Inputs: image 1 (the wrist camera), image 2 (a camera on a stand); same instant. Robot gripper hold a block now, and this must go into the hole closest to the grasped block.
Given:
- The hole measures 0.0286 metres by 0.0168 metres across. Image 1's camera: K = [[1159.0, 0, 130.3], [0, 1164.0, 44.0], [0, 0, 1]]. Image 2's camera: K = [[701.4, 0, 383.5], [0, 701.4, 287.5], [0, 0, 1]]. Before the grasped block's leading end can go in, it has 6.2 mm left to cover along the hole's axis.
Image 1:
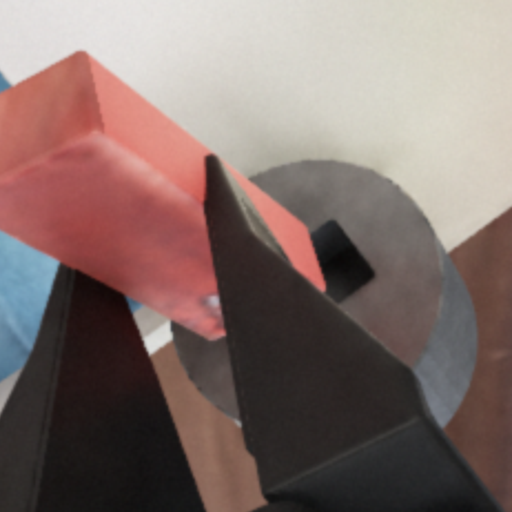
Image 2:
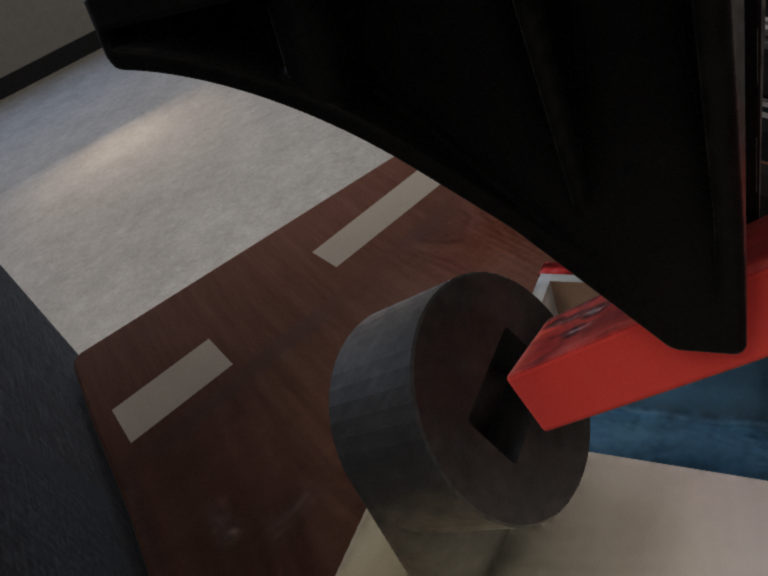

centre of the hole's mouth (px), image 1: [299, 286]
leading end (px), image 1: [259, 283]
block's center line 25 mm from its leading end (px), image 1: [203, 247]
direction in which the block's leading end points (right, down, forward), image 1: [0.51, 0.43, 0.75]
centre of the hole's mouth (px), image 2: [510, 392]
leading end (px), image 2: [544, 373]
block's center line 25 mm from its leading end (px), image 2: [637, 335]
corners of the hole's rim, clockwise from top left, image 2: [505, 325], [548, 368], [515, 465], [467, 421]
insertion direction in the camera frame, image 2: [-0.61, 0.29, 0.74]
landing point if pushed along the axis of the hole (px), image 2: [524, 378]
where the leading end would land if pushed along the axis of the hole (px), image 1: [269, 295]

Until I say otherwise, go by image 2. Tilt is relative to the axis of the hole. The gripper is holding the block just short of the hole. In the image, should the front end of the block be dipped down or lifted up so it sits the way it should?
up

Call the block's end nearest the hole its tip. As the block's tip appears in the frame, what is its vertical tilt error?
Tip tilted down

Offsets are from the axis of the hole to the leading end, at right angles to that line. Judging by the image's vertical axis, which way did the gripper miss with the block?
Up

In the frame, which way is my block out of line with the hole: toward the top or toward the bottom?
top

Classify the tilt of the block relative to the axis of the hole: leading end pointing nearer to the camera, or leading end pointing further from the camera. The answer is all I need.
nearer

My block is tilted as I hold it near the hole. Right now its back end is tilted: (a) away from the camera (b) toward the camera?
a

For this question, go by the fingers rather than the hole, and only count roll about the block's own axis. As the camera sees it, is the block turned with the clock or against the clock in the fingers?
with

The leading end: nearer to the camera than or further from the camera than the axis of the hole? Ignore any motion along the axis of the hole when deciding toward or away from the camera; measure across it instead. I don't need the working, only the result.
further

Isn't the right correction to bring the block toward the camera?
Yes

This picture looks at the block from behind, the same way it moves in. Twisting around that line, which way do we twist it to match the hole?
Counterclockwise.

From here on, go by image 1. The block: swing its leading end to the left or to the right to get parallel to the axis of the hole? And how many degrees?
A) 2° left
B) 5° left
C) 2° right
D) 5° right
B
